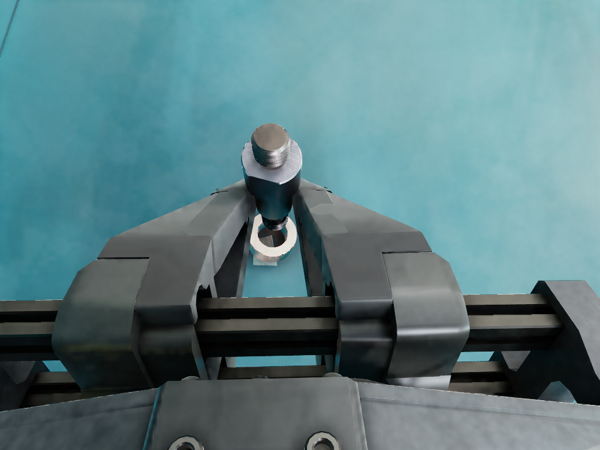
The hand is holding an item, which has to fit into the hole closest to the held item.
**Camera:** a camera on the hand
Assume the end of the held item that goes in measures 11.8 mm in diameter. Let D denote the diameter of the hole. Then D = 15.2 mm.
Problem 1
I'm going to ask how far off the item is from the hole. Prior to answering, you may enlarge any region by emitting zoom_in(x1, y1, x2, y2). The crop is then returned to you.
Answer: zoom_in(220, 160, 330, 270)
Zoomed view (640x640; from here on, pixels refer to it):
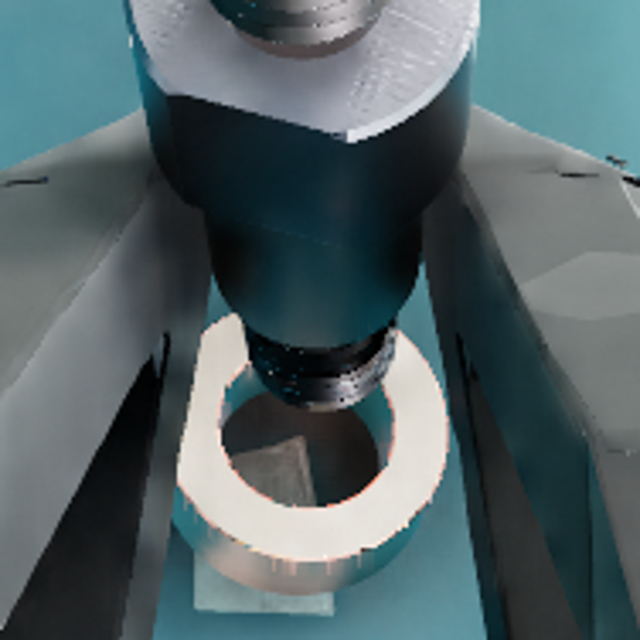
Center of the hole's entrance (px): (307, 424)
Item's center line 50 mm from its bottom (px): (305, 33)
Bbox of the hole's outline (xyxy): [219, 344, 394, 507]
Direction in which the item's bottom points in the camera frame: [-0.04, 0.35, 0.93]
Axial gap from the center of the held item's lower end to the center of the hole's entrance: 21 mm
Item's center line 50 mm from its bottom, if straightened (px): (411, 6)
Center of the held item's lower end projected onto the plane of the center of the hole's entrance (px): (298, 444)

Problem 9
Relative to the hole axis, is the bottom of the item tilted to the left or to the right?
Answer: Right

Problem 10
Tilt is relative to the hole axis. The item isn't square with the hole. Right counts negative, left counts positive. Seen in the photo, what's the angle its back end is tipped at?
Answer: 6°

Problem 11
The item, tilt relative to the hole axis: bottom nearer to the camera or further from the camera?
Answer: Further

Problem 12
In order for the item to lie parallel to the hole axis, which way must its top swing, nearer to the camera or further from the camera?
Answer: Further

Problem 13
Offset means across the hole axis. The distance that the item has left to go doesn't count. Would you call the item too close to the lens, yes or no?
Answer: Yes

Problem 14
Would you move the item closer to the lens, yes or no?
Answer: No
